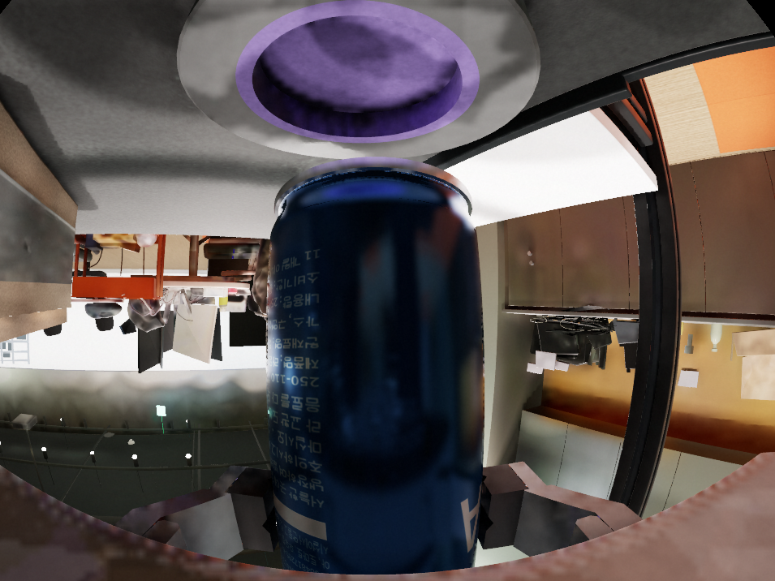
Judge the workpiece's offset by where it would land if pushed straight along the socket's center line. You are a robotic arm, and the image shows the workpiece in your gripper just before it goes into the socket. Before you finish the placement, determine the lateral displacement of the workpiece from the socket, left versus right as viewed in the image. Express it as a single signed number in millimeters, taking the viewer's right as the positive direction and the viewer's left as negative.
+5.5 mm
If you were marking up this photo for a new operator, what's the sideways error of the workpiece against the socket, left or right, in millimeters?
Right, 5.5 mm
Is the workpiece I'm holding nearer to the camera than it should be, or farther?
It's farther than it should be.
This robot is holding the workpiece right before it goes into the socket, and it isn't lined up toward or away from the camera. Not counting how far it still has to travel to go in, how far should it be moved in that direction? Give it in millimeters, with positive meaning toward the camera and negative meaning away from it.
+7.4 mm
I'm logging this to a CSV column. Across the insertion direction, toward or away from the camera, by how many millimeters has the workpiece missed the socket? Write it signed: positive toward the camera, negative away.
-7.4
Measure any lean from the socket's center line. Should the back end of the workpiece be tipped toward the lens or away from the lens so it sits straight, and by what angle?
Away from the lens, 8°
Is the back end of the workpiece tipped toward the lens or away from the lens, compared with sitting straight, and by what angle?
Toward the lens, 8°
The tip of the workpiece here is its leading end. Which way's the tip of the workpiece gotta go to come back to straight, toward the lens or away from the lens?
Toward
